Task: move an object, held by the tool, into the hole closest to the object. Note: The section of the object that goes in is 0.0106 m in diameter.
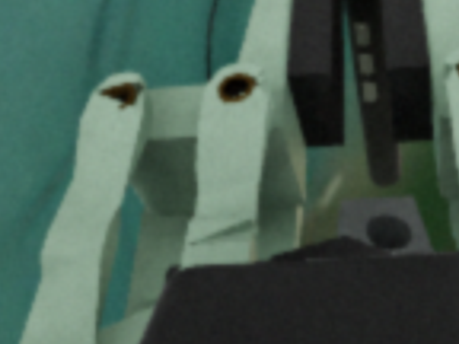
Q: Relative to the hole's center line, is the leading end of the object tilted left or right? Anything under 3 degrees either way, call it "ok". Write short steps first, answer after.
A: Leading end at [385, 176]
50 mm back along its center line: [370, 48]
If it were straight, that would be at [405, 35]
The difference has a component of 31.8 px left
At about 3.68 px/mm, that's 31.8 / 3.68 = 8.6 mm
Its rear end leans asin(8.6 / 50) = 10° that way, so its leading end points right
=> Right
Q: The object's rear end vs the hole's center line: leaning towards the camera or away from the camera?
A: Towards
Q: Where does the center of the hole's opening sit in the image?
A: [388, 232]
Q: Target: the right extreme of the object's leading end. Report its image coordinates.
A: [402, 176]
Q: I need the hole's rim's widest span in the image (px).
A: 47 px
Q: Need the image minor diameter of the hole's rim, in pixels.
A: 34 px
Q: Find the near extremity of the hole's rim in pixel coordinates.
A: [386, 249]
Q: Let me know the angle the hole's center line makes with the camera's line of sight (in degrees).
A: 45 degrees
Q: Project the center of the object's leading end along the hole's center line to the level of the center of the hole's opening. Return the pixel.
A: [378, 231]
